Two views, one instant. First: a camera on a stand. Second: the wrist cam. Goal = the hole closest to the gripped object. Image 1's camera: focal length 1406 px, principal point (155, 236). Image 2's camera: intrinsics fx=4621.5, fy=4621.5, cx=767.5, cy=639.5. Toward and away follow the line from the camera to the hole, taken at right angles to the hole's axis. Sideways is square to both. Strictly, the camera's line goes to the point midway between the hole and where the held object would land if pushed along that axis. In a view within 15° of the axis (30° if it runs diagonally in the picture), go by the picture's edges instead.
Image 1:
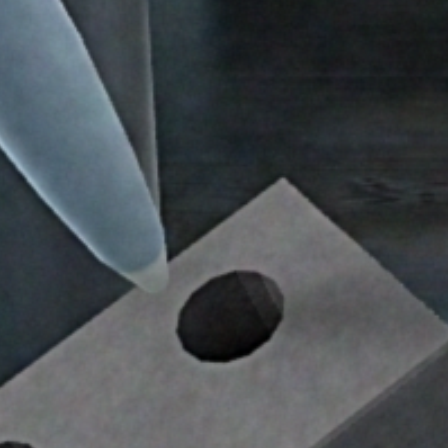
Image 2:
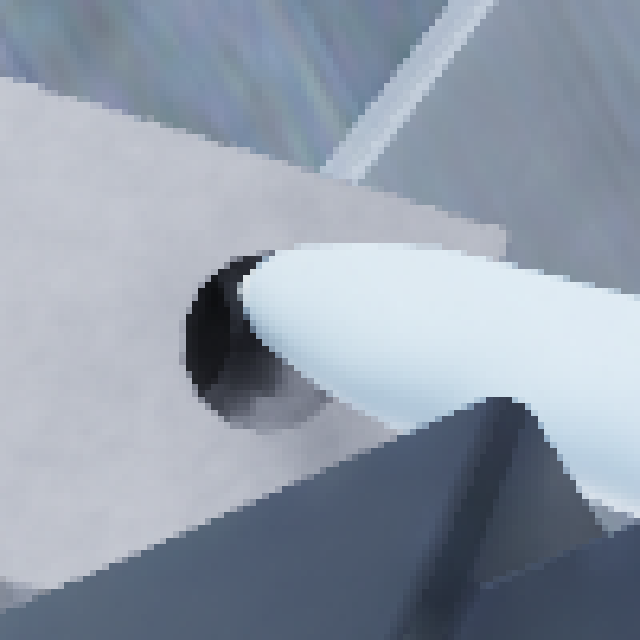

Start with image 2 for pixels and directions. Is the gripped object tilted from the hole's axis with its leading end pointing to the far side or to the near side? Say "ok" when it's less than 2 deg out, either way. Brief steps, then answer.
If it were straight, the gripped object would be seen about 21° from end-on
It's seen about 20° from end-on
Its back end leans 21 - 20 = 1° to the near side, so its leading end points to the far side
Answer: ok
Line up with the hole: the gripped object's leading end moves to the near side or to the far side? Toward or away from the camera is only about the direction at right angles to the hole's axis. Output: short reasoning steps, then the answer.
Image 2: leading end at (259, 290), hole at (267, 342)
Image 1: leading end at (156, 282), hole at (229, 315)
Let g be the gap along the axis, d the offset away from image 2's camera, and s the offset downward in image 2
s ≈ -3.2 mm
In image 2 it looks -0.8 mm out along the axis: 0.36 g + 0.93 d + 0.01 s = -0.8
In image 1 it looks 6.3 mm out along the axis: 0.67 g + 0.24 d - 0.7 s = 6.3
Solving: g = 7.4 mm, d = -3.7 mm
Answer: Far side
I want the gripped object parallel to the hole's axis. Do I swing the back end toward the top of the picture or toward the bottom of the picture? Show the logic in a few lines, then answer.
Leading end at (259, 290)
50 mm back along its center line: (582, 385)
If it were straight, that would be at (606, 321)
The difference has a component of 66.2 px toward the bottom of the picture
At about 19.41 px/mm, that's 66.2 / 19.41 = 3.4 mm
Its back end leans asin(3.4 / 50) = 4° that way, so its leading end points toward the top of the picture
Answer: Up
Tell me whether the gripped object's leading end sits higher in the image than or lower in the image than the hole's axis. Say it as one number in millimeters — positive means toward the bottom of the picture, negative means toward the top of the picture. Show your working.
Leading end at (259, 290), hole at (267, 342)
Gap along the axis ≈ 7.4 mm
Pushed straight in, it lands at (217, 286)
Its miss has a component of 50.7 px toward the top of the picture
Scale that way ≈ 15.95 px/mm
Offset = 50.7 / 15.95 = 3.2 mm
Answer: -3.2
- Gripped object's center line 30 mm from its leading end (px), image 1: (27, 74)
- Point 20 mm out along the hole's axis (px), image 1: (153, 184)
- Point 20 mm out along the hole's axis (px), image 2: (388, 357)
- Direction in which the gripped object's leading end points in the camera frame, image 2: [-0.43, -0.17, 0.89]
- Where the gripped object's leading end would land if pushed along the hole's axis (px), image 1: (183, 326)
